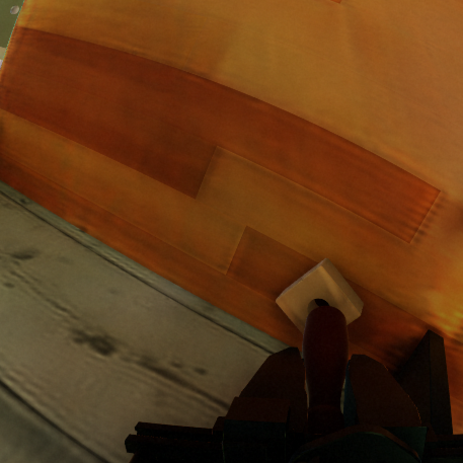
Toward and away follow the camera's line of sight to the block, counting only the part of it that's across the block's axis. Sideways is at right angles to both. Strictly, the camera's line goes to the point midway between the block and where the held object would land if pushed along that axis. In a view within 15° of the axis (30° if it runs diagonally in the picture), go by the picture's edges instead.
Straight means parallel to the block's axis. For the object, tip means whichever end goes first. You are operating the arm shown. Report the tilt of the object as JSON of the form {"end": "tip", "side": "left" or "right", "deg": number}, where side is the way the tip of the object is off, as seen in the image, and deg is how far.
{"end": "tip", "side": "left", "deg": 13.4}
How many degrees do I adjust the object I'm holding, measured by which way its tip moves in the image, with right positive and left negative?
13.4°
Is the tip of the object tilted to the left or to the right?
The tip is tilted to the left.
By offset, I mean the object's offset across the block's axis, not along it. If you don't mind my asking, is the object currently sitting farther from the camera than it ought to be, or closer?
closer
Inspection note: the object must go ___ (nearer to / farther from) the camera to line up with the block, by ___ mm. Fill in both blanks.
Farther from, 3.2 mm
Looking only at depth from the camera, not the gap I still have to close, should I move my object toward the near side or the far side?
Toward the far side.
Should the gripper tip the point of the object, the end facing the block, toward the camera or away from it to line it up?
Away from it
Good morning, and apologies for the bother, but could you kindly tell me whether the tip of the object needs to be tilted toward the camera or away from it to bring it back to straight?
Away
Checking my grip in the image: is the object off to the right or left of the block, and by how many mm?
Right, 6.4 mm
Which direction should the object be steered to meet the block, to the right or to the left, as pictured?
It should be steered to the left.
